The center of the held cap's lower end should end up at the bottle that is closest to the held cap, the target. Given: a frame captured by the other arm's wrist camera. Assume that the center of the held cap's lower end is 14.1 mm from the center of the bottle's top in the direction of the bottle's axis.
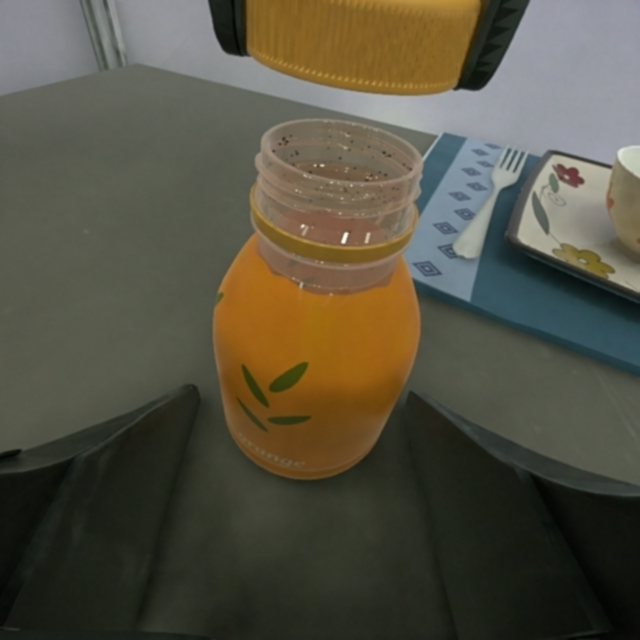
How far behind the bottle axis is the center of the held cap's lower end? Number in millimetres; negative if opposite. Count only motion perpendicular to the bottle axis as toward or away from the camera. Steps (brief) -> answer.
Leading end at (353, 61), bottle at (343, 147)
Gap along the axis ≈ 14.1 mm
Pushed straight on, it lands at (342, 138)
Its miss has a component of 8.8 px away from the viewer
Scale that way ≈ 1.71 px/mm
Offset = 8.8 / 1.71 = 5.1 mm
So: 5.1
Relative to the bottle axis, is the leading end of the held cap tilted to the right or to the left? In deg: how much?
1 deg left
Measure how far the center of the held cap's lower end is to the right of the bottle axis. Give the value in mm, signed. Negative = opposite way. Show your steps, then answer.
Leading end at (353, 61), bottle at (343, 147)
Gap along the axis ≈ 14.1 mm
Pushed straight on, it lands at (342, 138)
Its miss has a component of 2.0 px to the left
Scale that way ≈ 4.62 px/mm
Offset = 2.0 / 4.62 = 0.4 mm
So: -0.4
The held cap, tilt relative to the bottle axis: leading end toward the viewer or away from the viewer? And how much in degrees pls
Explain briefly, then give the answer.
If it were straight, the held cap would be seen about 80° from end-on
It's seen about 79° from end-on
Its upper end leans 80 - 79 = 1° toward the viewer, so its leading end points away from the viewer
So: 1 deg away
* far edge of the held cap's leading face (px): (356, 41)
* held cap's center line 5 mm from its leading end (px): (358, 28)
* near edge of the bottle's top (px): (338, 183)
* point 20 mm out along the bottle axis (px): (361, 26)
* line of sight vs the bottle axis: 70 deg
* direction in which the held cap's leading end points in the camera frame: [-0.12, 0.68, 0.73]
